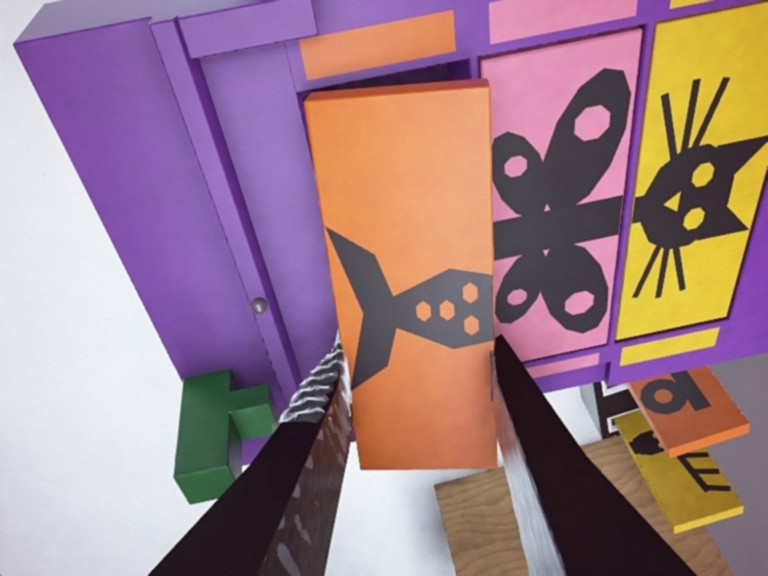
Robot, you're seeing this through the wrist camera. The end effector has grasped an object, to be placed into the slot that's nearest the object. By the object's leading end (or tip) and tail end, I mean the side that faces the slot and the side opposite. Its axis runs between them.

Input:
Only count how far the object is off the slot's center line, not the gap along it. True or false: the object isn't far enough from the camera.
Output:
True
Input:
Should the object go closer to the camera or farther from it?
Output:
Farther
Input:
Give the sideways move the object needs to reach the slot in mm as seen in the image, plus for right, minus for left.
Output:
+1 mm
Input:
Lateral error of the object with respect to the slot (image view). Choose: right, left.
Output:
Left
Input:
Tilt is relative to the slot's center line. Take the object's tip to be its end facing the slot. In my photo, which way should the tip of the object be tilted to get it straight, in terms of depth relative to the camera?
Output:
Toward the camera
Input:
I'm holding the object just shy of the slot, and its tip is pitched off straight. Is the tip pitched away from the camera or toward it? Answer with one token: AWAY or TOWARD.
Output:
AWAY
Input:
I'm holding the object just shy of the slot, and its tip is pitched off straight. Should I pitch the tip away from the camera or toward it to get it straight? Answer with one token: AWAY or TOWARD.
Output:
TOWARD
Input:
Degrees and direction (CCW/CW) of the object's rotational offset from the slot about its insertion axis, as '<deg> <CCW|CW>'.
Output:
3 CW
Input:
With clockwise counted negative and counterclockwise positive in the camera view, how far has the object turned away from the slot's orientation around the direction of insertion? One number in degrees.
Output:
-3°
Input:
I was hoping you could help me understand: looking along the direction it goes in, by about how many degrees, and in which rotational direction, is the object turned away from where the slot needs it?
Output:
3° clockwise
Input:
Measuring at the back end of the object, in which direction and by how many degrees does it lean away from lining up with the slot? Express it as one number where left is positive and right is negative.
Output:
+11°
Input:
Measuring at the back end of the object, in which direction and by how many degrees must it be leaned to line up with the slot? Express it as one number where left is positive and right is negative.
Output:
-11°
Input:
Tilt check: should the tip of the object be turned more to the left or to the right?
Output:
left
